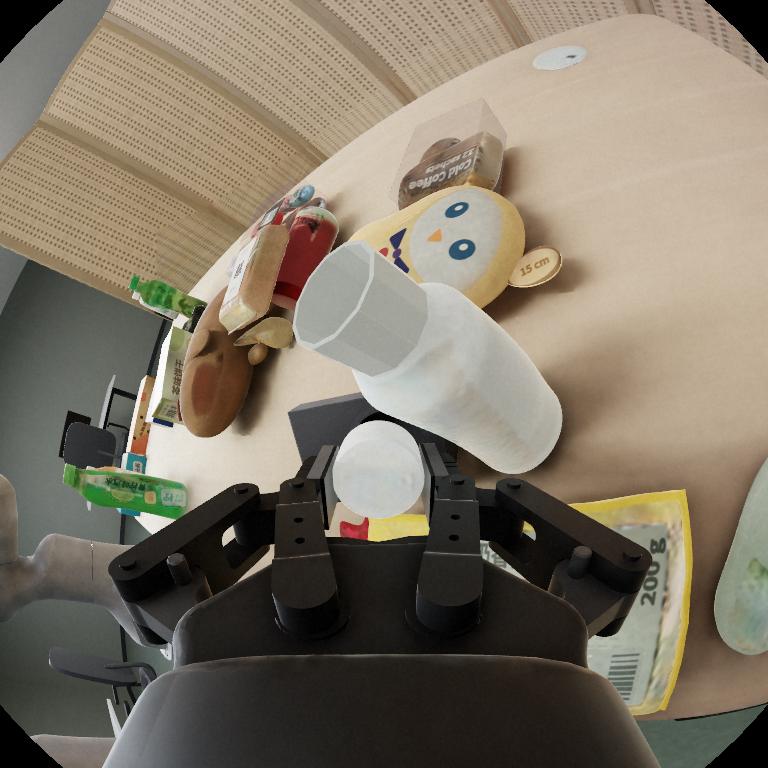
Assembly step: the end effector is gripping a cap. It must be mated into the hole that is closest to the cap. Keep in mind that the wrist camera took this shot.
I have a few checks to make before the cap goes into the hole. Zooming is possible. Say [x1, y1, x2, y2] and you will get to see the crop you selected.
[320, 390, 460, 530]
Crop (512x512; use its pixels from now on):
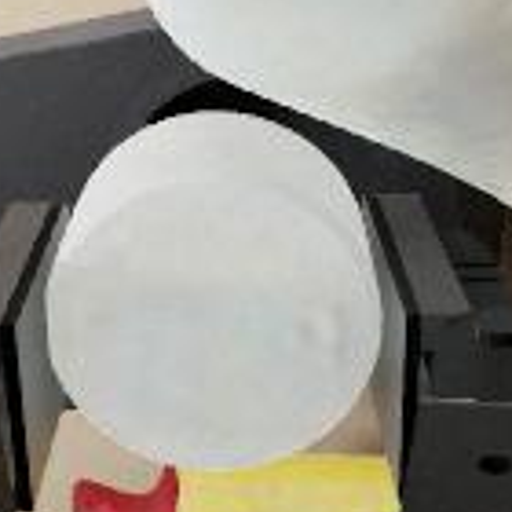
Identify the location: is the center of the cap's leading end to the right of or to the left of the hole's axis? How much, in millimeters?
Left, 2.0 mm
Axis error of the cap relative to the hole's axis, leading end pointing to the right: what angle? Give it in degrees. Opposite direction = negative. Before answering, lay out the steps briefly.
Leading end at (217, 249)
20 mm back along its center line: (213, 315)
If it were straight, that would be at (194, 314)
The difference has a component of 17.7 px to the right
At about 8.89 px/mm, that's 17.7 / 8.89 = 2.0 mm
Its back end leans asin(2.0 / 20) = 6° that way, so its leading end points to the left
=> -6
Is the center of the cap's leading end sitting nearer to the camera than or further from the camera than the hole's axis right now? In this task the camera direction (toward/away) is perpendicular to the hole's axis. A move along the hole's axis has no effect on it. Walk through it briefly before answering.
Leading end at (217, 249), hole at (248, 205)
Gap along the axis ≈ 22.9 mm
Pushed straight in, it lands at (238, 191)
Its miss has a component of 11.0 px nearer to the camera
Scale that way ≈ 6.45 px/mm
Offset = 11.0 / 6.45 = 1.7 mm
=> Nearer
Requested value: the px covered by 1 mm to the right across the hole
6.9
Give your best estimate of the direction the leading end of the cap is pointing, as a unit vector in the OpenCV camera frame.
[0.02, -0.17, 0.99]
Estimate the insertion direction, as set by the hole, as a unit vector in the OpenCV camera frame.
[0.12, -0.16, 0.98]
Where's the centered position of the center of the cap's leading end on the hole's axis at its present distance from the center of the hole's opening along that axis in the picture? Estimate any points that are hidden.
(229, 266)
